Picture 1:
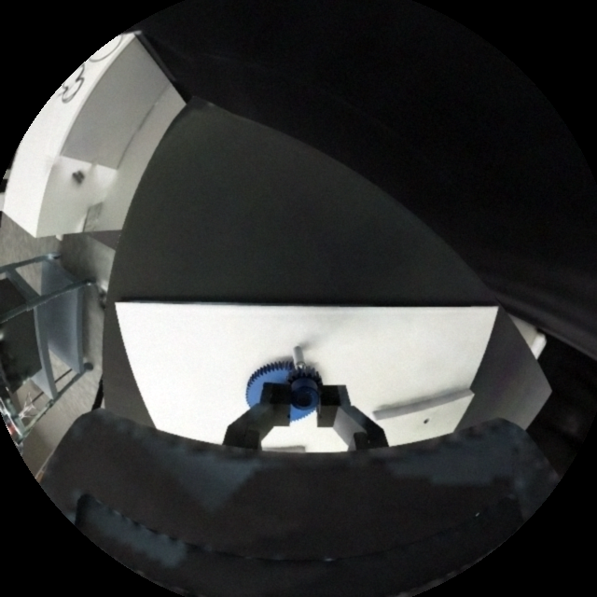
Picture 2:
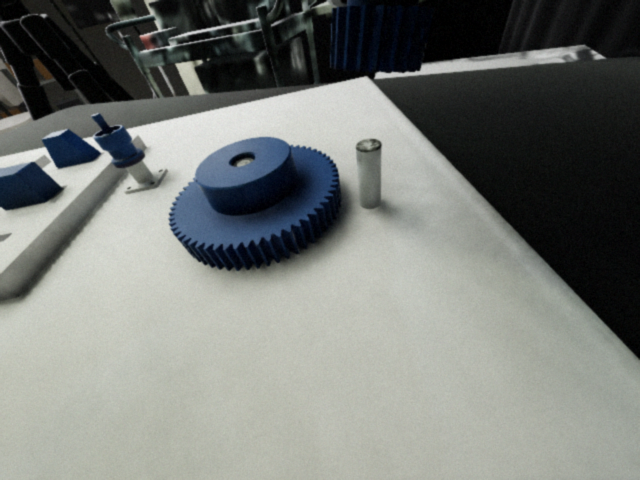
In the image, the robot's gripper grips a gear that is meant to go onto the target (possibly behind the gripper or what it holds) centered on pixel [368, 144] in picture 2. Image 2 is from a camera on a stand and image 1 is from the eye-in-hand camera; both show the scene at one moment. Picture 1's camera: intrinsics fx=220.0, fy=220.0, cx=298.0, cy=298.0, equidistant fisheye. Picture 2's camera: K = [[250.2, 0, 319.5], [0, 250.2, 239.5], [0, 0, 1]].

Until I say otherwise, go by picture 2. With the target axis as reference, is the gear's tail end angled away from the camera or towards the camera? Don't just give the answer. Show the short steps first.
Leading end at (374, 67)
10 mm back along its center line: (381, 12)
If it were straight, that would be at (373, 13)
The difference has a component of 0.8 px away from the camera
At about 0.57 px/mm, that's 0.8 / 0.57 = 1.4 mm
Its tail end leans asin(1.4 / 10) = 8° that way, so its leading end points towards the camera
So: away

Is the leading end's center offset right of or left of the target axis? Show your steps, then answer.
Leading end at (374, 67), target at (368, 144)
Gap along the axis ≈ 18.9 mm
Pushed straight on, it lands at (374, 142)
Its miss has a component of 6.4 px right
Scale that way ≈ 3.45 px/mm
Offset = 6.4 / 3.45 = 1.9 mm
So: right

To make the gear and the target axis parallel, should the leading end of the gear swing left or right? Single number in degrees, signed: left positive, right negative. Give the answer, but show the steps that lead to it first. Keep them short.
Leading end at (374, 67)
10 mm back along its center line: (381, 12)
If it were straight, that would be at (373, 13)
The difference has a component of 7.7 px right
At about 4.82 px/mm, that's 7.7 / 4.82 = 1.6 mm
Its tail end leans asin(1.6 / 10) = 9° that way, so its leading end points left
So: -9

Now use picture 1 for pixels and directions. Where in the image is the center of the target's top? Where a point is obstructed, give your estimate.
(300, 366)

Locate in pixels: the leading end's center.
(303, 381)

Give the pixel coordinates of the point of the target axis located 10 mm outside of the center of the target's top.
(302, 375)

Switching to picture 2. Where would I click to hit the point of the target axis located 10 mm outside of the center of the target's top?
(367, 108)

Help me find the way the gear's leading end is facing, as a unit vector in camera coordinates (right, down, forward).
[-0.01, 0.77, 0.64]

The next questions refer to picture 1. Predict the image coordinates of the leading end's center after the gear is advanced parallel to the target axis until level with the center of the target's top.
(300, 364)
